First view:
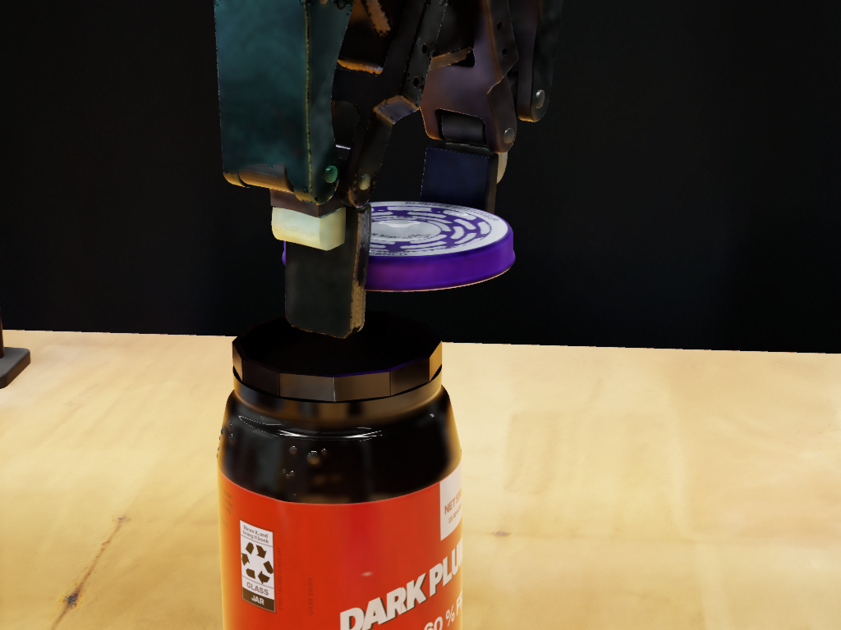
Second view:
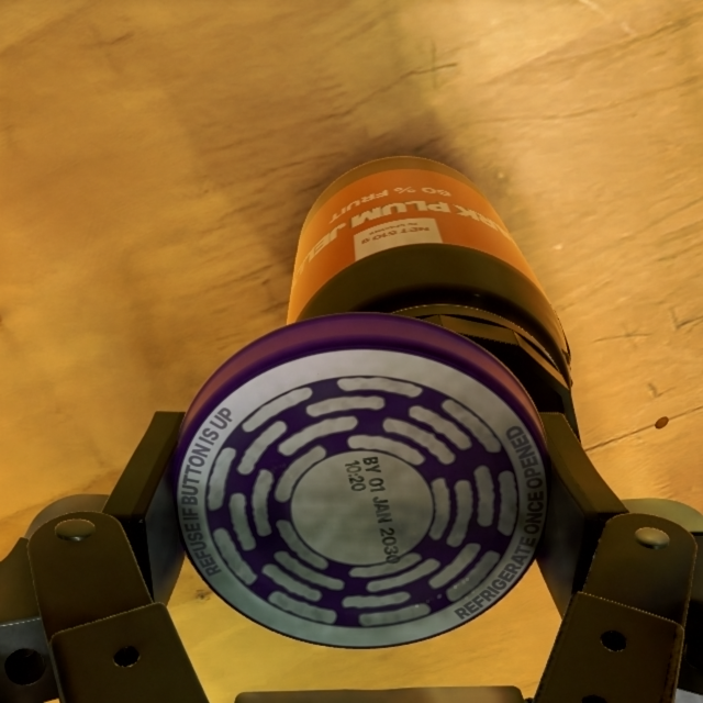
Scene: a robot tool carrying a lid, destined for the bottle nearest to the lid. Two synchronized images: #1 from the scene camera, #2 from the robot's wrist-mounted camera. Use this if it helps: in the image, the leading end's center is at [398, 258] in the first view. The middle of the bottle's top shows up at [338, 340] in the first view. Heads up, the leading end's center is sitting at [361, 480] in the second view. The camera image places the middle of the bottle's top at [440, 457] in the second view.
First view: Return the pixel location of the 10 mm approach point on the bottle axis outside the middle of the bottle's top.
[337, 307]
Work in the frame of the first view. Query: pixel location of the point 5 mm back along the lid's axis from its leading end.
[398, 241]
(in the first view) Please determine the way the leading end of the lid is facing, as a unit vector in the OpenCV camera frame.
[0.00, 0.95, 0.30]
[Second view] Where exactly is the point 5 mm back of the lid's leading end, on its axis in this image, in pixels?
[361, 497]
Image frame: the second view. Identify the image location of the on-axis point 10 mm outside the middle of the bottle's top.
[445, 486]
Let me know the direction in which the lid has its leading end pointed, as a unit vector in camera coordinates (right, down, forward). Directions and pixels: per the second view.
[0.00, -0.45, 0.89]
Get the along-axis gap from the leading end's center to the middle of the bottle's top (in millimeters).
21.5 mm
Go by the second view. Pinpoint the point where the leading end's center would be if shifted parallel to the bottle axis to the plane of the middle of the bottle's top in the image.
[359, 417]
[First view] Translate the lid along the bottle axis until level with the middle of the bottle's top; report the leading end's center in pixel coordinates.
[399, 329]
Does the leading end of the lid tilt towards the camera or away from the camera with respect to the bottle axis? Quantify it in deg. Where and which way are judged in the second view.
0°
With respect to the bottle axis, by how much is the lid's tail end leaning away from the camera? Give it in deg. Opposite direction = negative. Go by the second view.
0
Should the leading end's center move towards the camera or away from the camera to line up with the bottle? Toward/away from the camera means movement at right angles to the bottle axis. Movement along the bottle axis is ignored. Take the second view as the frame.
away
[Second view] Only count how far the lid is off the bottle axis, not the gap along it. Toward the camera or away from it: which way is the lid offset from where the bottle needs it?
Toward
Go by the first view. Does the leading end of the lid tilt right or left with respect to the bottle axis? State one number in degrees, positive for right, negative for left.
0
